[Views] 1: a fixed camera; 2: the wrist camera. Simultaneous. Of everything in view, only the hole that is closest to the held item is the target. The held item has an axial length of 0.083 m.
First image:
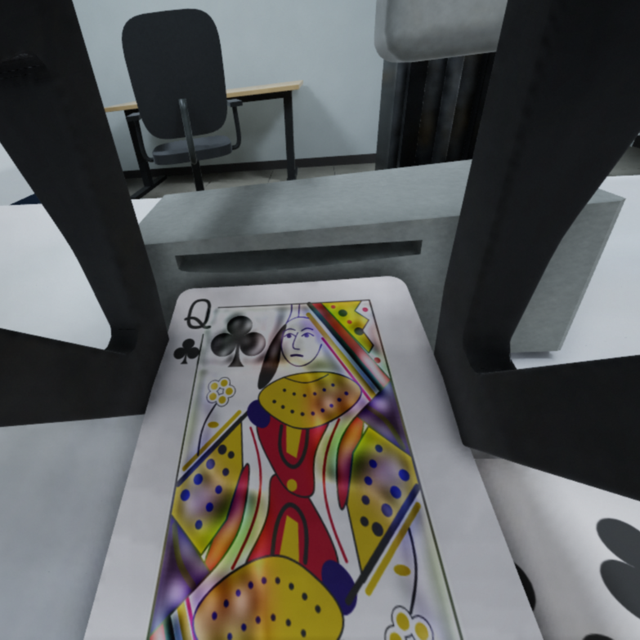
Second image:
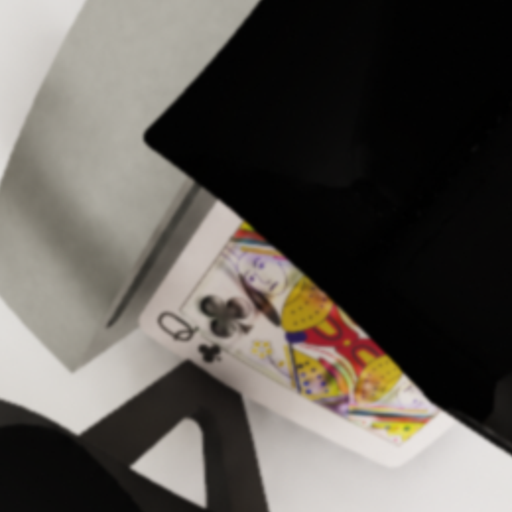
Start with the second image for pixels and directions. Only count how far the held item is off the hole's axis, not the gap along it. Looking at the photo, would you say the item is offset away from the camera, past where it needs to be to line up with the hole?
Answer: Yes
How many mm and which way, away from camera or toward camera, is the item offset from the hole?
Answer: 5 mm away from the camera.
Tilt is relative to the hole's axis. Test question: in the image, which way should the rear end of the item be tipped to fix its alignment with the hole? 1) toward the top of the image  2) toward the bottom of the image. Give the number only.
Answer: 2
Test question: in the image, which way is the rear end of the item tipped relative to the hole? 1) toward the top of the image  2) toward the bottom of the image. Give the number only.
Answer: 1
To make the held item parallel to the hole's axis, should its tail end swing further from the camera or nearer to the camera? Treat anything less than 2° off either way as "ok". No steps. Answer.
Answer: Nearer
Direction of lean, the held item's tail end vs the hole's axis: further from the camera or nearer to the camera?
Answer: Further
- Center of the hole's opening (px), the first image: (293, 258)
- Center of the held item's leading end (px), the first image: (285, 283)
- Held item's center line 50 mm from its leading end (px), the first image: (295, 562)
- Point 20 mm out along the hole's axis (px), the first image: (297, 310)
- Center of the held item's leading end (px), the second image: (191, 239)
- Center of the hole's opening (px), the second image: (173, 223)
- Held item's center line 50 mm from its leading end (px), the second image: (374, 358)
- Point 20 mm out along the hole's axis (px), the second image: (252, 287)
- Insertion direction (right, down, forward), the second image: [-0.79, -0.60, 0.13]
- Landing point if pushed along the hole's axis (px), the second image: (178, 228)
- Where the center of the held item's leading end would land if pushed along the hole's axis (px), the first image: (284, 275)
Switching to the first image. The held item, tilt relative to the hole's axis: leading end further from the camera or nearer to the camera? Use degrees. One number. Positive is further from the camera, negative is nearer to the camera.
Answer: -14
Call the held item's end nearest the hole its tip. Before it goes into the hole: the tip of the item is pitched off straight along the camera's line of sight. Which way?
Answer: Toward the lens
